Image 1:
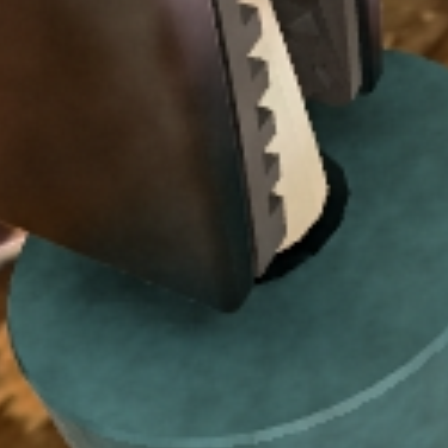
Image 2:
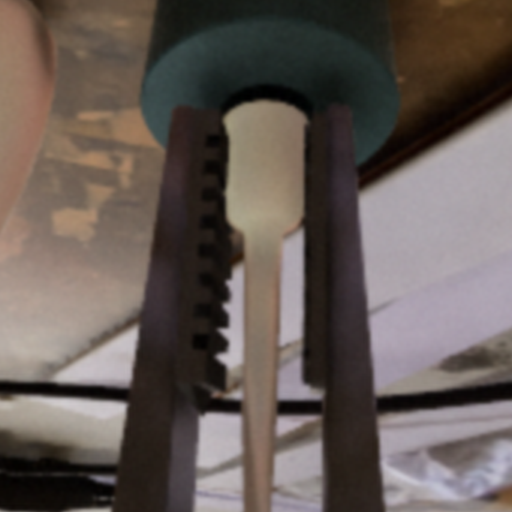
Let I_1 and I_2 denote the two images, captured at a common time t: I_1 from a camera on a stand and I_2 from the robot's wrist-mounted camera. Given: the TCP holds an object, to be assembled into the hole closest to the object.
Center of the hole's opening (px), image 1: (250, 213)
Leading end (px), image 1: (239, 198)
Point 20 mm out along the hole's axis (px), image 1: (159, 7)
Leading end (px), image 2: (265, 124)
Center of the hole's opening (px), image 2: (267, 116)
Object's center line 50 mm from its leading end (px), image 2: (258, 439)
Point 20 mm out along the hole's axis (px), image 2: (264, 216)
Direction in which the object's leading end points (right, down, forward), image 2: [0.05, -0.88, 0.47]
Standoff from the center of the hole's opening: 1.9 mm
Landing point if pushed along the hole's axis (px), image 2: (265, 115)
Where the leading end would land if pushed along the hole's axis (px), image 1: (246, 215)
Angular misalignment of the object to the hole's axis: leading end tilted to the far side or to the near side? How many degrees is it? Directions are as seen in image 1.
Far side, 5°
